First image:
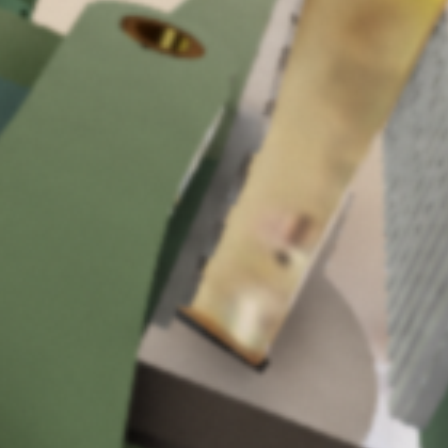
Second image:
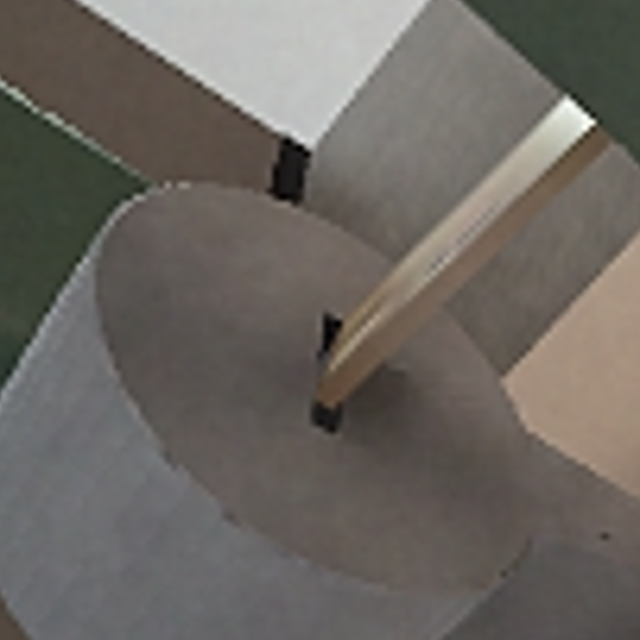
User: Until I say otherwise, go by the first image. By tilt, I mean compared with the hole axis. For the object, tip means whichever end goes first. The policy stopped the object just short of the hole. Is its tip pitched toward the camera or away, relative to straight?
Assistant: Its tip is pitched toward the camera.
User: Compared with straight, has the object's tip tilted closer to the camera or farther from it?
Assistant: Closer to the camera.
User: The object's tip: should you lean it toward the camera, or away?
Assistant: away
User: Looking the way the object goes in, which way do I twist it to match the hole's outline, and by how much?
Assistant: Counterclockwise, 11°
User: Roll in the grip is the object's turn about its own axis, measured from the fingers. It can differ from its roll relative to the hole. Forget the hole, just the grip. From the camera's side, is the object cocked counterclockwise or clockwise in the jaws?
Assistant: clockwise
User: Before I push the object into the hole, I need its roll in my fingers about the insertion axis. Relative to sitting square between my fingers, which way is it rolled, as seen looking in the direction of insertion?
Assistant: Clockwise
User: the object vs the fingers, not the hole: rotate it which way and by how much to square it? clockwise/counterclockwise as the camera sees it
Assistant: counterclockwise, 26°
